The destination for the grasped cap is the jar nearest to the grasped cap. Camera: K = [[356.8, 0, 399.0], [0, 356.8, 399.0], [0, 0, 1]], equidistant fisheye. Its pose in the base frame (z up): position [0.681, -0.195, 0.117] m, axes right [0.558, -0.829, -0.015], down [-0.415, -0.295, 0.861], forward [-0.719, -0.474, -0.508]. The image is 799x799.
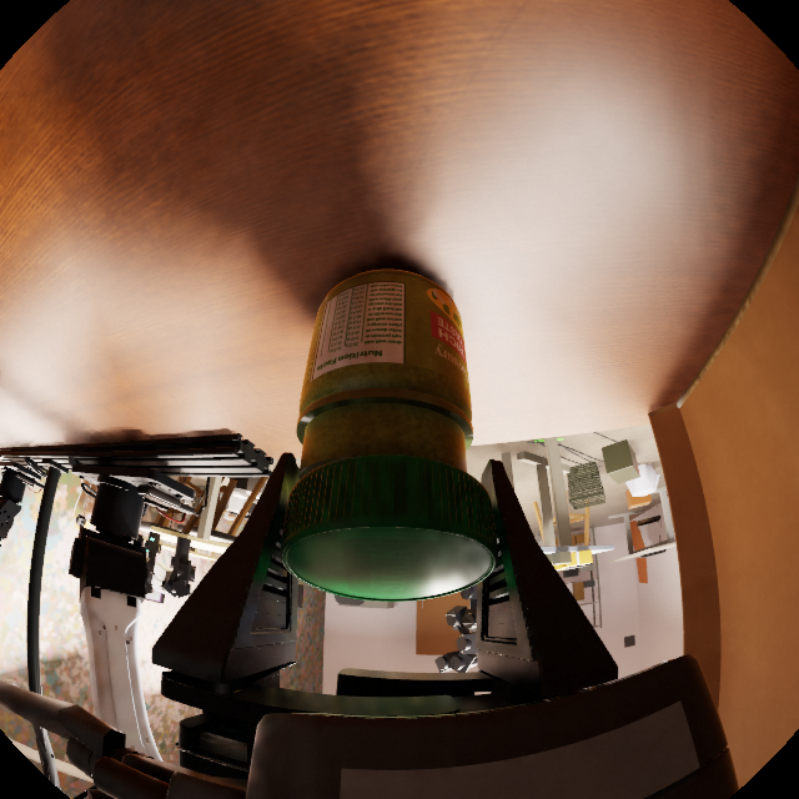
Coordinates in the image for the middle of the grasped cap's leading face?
(389,517)
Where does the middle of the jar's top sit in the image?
(383,487)
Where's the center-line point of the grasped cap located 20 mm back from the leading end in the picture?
(388,573)
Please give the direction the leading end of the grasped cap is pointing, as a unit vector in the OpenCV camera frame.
[0.00, -0.67, 0.75]
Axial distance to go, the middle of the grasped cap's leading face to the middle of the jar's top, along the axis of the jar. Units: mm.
12.0 mm
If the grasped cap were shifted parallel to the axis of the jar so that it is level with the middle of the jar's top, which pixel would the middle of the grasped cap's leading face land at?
(390,483)
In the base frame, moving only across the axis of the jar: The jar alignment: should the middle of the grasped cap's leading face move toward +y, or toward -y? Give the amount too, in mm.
-y, 0.4 mm
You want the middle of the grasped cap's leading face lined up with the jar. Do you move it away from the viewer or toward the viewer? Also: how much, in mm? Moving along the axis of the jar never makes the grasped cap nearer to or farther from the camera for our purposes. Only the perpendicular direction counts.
Away, 4.7 mm
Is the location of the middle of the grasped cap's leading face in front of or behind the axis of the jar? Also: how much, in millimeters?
In front, 4.7 mm
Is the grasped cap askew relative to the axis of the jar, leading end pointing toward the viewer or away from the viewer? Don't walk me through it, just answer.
Away
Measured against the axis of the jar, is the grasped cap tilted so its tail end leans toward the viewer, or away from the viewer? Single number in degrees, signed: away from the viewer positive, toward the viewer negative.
-18
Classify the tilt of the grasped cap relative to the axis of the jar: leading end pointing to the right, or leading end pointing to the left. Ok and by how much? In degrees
0°
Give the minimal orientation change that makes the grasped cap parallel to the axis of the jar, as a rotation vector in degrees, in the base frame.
[9, -15, 0]
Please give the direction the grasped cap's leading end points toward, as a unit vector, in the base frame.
[-0.26, -0.16, -0.95]
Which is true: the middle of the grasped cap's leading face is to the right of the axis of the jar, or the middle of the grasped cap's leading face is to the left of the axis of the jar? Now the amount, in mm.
Right, 2.5 mm
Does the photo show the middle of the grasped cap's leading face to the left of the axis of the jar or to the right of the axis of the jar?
Right
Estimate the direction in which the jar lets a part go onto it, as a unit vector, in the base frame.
[0.00, 0.00, -1.00]
